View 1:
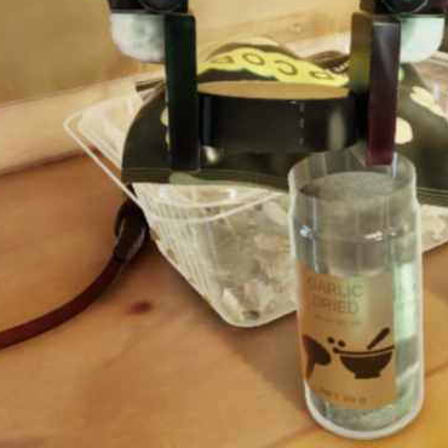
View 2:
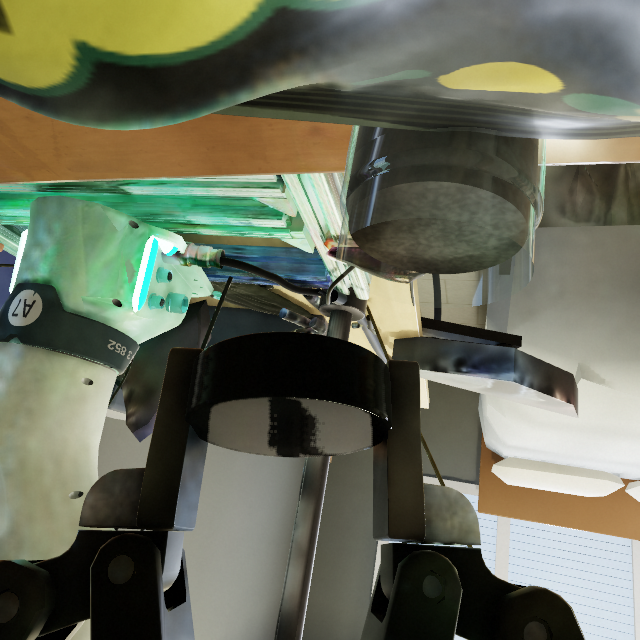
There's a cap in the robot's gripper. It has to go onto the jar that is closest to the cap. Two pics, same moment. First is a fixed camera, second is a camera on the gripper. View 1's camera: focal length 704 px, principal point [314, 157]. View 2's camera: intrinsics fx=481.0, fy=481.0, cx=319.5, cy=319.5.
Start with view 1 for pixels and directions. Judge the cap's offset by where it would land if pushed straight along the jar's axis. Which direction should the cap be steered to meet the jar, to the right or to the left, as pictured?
It should be steered to the right.

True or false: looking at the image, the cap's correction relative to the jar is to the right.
True

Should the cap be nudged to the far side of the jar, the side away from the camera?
Yes

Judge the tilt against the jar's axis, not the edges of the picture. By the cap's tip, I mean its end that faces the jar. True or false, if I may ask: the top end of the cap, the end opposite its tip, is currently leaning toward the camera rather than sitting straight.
False

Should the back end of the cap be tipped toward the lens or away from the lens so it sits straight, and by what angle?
Toward the lens, 12.1°

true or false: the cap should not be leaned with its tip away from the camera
false

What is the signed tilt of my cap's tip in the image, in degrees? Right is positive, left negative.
-6.7°

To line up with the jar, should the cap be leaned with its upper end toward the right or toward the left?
Its upper end should be leaned toward the left.

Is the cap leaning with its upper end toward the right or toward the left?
Its upper end is leaning toward the right.
